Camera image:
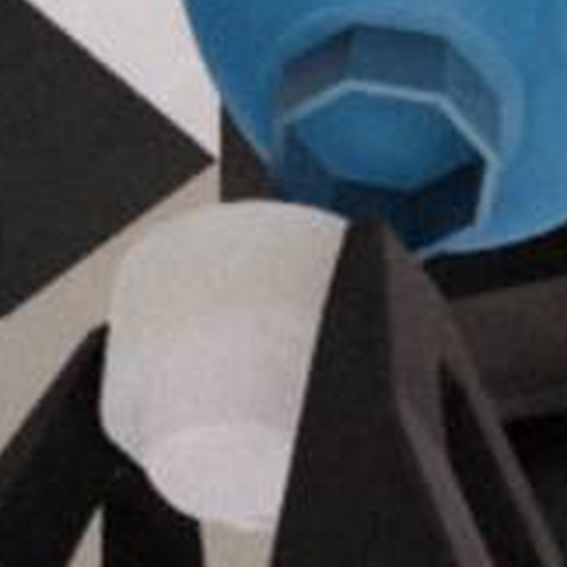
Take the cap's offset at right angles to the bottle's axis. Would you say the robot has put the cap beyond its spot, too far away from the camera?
Yes
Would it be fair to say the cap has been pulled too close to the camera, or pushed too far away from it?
pushed
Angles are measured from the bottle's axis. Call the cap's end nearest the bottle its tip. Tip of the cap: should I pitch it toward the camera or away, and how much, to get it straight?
Away, 7.5°
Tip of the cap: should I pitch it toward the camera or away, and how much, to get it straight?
Away, 7.5°
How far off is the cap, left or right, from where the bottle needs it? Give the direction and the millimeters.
11.5 mm left
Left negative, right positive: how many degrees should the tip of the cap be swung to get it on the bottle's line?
9.9°
